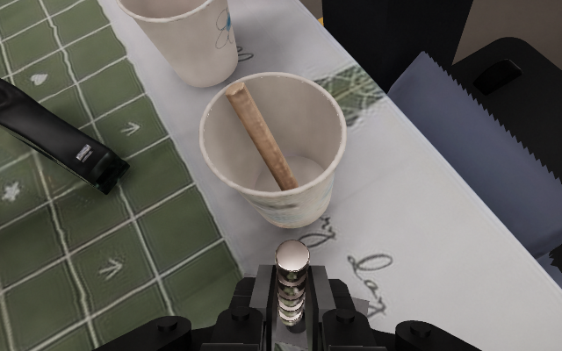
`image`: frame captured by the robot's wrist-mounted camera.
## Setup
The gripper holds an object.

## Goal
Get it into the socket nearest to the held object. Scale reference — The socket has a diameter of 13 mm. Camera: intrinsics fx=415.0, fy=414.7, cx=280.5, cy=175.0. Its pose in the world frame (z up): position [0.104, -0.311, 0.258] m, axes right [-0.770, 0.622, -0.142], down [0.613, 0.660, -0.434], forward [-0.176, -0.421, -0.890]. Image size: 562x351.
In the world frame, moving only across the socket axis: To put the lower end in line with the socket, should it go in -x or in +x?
-x

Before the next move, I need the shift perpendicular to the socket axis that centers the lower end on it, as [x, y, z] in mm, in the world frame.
[-1.7, 1.2, 0.0]

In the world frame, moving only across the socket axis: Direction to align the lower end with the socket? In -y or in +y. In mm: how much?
+y, 1.2 mm

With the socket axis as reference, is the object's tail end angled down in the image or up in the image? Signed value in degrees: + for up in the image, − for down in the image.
7

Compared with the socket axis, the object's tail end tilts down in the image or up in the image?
up

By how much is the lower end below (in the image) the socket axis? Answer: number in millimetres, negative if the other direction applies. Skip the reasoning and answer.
0.1

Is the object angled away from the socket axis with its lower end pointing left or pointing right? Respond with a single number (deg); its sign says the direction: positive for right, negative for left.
-8

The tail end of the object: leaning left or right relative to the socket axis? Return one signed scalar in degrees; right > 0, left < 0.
8

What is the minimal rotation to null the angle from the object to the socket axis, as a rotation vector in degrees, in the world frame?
[-1, 10, 0]
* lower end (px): (290, 317)
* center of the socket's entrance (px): (296, 320)
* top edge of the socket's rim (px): (296, 306)
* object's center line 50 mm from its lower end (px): (291, 284)
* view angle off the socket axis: 9°
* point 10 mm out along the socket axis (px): (294, 317)
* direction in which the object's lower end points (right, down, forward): [0.01, 0.55, 0.84]

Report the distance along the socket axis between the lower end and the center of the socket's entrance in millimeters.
Hard to tell when looking along the axis: probably 0 to 16 mm. A look from the side would settle it.
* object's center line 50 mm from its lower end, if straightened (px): (273, 300)
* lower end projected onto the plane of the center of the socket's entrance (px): (292, 320)
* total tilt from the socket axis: 11°
